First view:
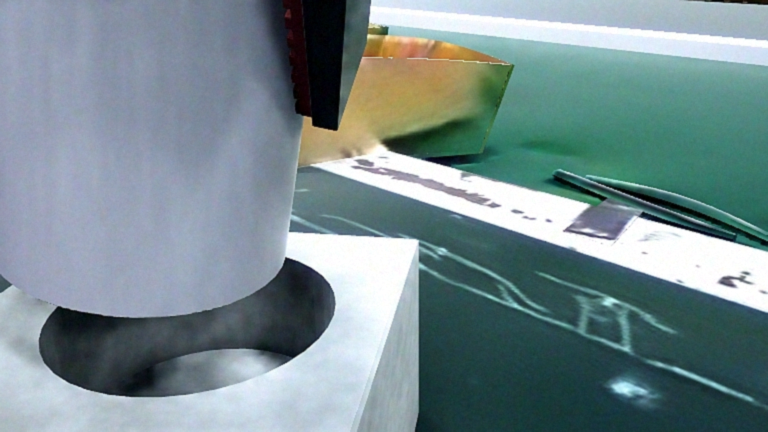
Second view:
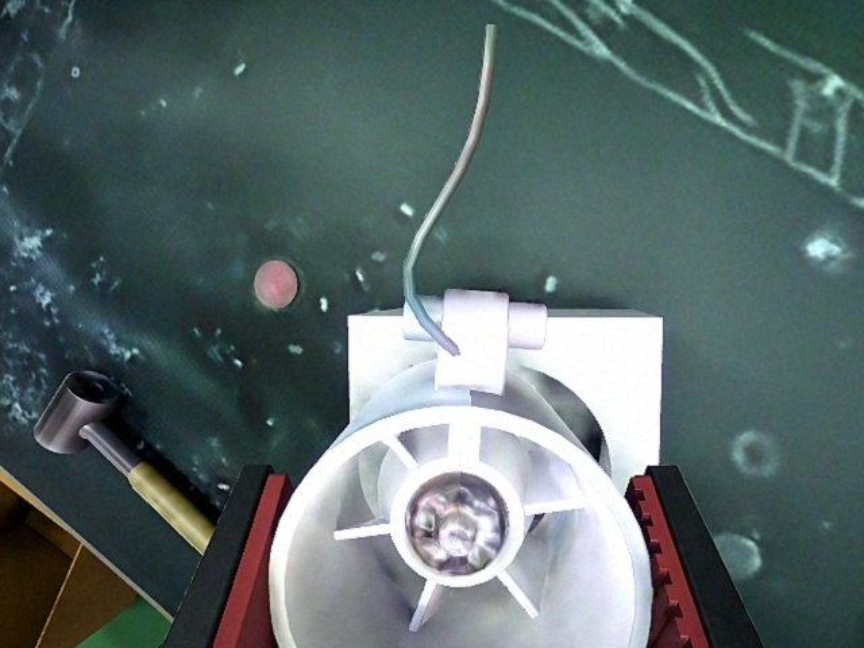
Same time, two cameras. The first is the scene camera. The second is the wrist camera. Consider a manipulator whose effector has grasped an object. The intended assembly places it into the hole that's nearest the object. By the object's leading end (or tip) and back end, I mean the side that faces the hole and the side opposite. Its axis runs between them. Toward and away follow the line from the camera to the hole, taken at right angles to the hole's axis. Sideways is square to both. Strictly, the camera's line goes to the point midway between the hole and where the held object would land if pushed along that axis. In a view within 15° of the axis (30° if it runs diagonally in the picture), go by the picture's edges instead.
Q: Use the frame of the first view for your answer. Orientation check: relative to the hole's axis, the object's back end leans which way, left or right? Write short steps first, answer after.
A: Leading end at (147, 242)
30 mm back along its center line: (151, 99)
If it were straight, that would be at (124, 96)
The difference has a component of 27.2 px right
At about 5.64 px/mm, that's 27.2 / 5.64 = 4.8 mm
Its back end leans asin(4.8 / 30) = 9° that way, so its leading end points left
Answer: Right
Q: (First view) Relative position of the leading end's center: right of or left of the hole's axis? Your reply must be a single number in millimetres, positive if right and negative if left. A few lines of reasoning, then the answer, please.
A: Leading end at (147, 242), hole at (193, 310)
Gap along the axis ≈ 12.6 mm
Pushed straight in, it lands at (156, 297)
Its miss has a component of 35.2 px left
Scale that way ≈ 5.08 px/mm
Offset = 35.2 / 5.08 = 6.9 mm
Answer: -6.9
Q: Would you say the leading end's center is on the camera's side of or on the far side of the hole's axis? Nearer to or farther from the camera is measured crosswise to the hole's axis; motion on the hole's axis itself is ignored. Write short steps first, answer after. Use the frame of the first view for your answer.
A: The first view: leading end at (147, 242), hole at (193, 310)
The second view: leading end at (457, 465), hole at (501, 466)
Let g be the gap along the axis, d the offset away from the first view's camera, and s the offset to the right in the first view
s ≈ -6.9 mm
In the first view it looks 15.0 mm out along the axis: 0.88 g + 0.48 d + 0.01 s = 15.0
In the second view it looks 3.3 mm out along the axis: 0.35 g - 0.67 d - 0.65 s = 3.3
Solving: g = 12.6 mm, d = 8.3 mm
Answer: Far side
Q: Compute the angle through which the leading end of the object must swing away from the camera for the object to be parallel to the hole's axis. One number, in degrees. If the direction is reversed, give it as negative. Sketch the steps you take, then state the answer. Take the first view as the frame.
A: If it were straight, the object would be seen about 67° from end-on
It's seen about 62° from end-on
Its back end leans 67 - 62 = 5° towards the camera, so its leading end points away from the camera
Answer: -5
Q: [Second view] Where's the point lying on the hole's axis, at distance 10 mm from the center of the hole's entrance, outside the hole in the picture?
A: (498, 479)
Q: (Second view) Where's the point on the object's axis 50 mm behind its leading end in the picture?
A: (456, 577)
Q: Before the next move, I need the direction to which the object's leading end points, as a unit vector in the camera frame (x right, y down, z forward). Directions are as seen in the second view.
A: [0.05, -0.07, 1.00]
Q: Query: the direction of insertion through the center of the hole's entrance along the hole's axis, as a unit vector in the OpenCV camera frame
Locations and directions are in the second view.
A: [0.23, -0.07, 0.97]
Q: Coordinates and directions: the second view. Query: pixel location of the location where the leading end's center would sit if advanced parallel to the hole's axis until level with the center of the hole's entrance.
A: (465, 449)
